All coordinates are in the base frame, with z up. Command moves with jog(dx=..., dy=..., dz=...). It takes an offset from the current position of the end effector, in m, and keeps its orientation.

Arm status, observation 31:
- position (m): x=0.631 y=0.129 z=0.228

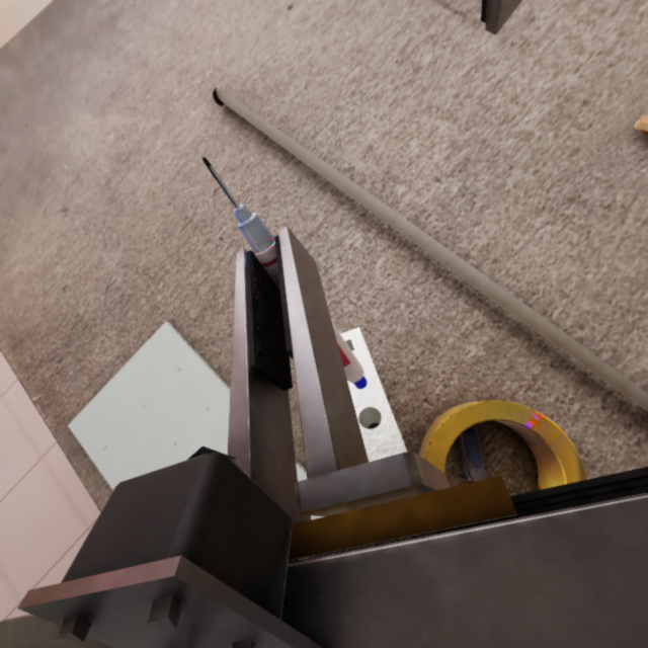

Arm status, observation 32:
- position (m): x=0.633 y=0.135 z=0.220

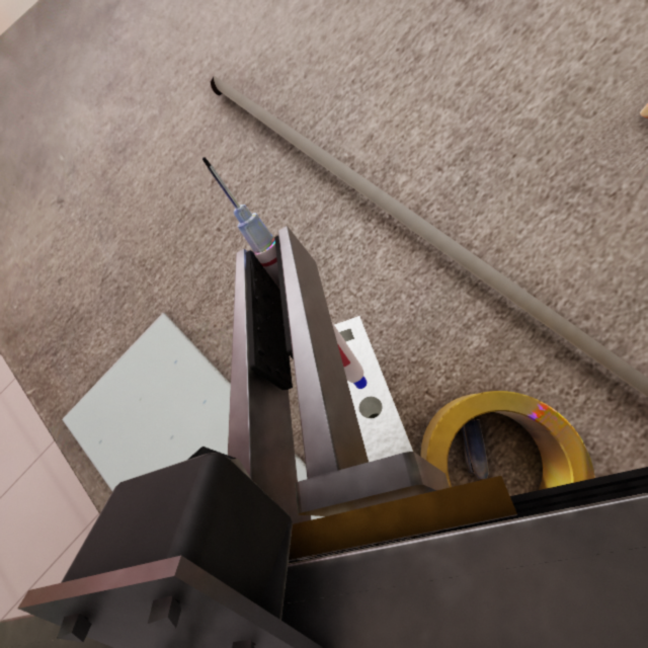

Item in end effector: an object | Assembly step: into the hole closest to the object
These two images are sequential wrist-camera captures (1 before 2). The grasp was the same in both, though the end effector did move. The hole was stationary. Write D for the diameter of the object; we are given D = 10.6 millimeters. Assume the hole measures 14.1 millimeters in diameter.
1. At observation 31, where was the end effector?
x=0.631 y=0.129 z=0.228
